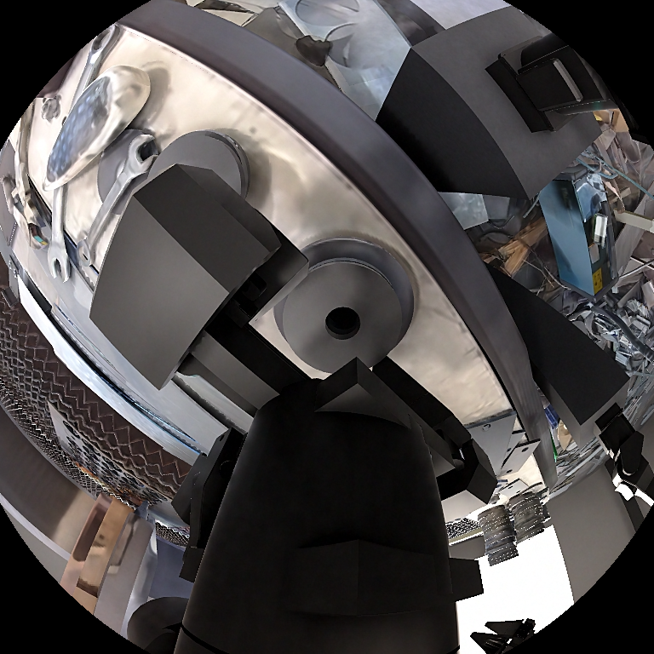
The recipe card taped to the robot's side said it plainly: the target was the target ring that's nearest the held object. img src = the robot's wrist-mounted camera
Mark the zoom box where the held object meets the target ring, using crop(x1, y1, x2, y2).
crop(210, 210, 420, 420)
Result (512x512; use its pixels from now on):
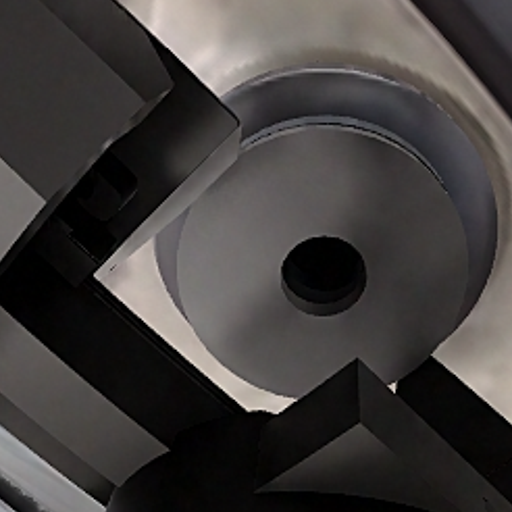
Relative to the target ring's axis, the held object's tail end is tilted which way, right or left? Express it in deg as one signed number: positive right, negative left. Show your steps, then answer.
Leading end at (322, 266)
10 mm back along its center line: (324, 281)
If it were straight, that would be at (322, 285)
The difference has a component of 1.6 px right
At about 4.05 px/mm, that's 1.6 / 4.05 = 0.4 mm
Its tail end leans asin(0.4 / 10) = 2° that way, so its leading end points left
Answer: 2
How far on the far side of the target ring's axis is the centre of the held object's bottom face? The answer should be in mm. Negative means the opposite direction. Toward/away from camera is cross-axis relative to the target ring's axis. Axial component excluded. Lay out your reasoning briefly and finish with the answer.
Leading end at (322, 266), target ring at (324, 256)
Gap along the axis ≈ 6.7 mm
Pushed straight on, it lands at (322, 254)
Its miss has a component of 1.5 px closer to the camera
Scale that way ≈ 3.3 px/mm
Offset = 1.5 / 3.3 = 0.5 mm
Answer: -0.5
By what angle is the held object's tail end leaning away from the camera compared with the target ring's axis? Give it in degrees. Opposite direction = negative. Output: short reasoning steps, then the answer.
If it were straight, the held object would be seen about 28° from end-on
It's seen about 22° from end-on
Its tail end leans 28 - 22 = 6° closer to the camera, so its leading end points farther from the camera
Answer: -6
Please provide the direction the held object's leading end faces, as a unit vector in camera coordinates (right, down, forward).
[0.02, -0.40, 0.92]
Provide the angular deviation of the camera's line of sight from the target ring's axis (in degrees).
27°
